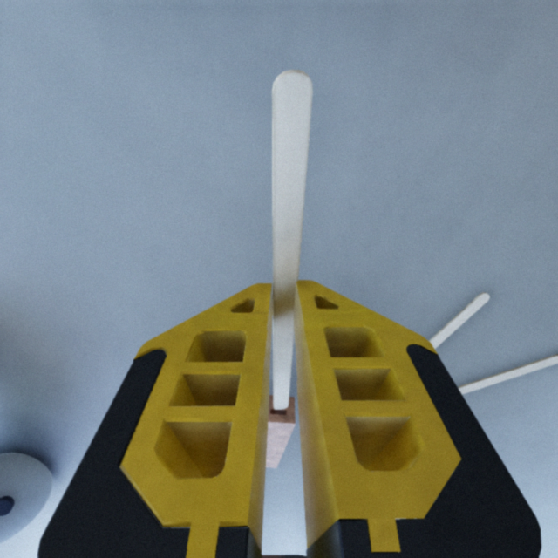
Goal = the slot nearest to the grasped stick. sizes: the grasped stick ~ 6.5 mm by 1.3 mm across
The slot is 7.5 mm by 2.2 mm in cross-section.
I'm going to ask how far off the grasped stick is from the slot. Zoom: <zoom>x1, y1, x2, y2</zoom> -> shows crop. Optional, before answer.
<zoom>230, 340, 330, 440</zoom>
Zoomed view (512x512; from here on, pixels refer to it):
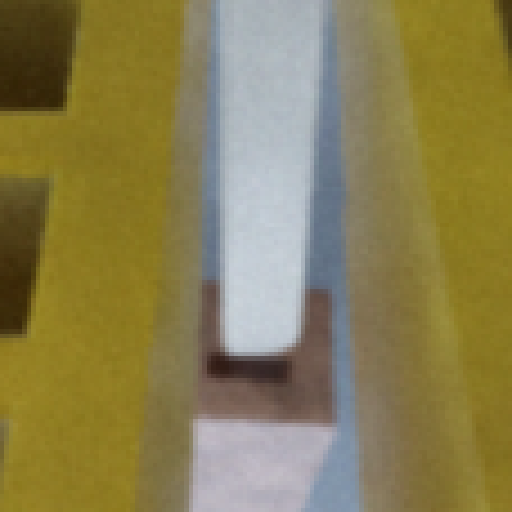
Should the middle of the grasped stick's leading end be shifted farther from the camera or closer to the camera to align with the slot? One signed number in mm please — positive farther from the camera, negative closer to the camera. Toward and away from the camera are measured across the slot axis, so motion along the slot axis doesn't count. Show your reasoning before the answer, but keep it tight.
Leading end at (261, 349), slot at (250, 368)
Gap along the axis ≈ 4.2 mm
Pushed straight in, it lands at (253, 371)
Its miss has a component of 2.4 px closer to the camera
Scale that way ≈ 10.79 px/mm
Offset = 2.4 / 10.79 = 0.2 mm
Final answer: +0.2
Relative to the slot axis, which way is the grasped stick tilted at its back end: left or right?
Left
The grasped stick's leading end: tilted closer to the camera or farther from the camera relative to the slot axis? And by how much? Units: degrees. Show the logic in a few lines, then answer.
Leading end at (261, 349)
50 mm back along its center line: (271, 69)
If it were straight, that would be at (381, 4)
The difference has a component of 89.9 px closer to the camera
At about 12.25 px/mm, that's 89.9 / 12.25 = 7.3 mm
Its back end leans asin(7.3 / 50) = 8° that way, so its leading end points farther from the camera
Final answer: 8° farther
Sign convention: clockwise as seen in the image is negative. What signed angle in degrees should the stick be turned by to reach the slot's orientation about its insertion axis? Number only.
-9
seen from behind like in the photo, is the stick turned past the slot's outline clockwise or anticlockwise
anticlockwise
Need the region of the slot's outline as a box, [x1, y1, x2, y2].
[206, 352, 293, 383]
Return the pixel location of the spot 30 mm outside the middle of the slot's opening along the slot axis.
(312, 187)
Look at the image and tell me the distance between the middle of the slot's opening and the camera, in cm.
18.2 cm
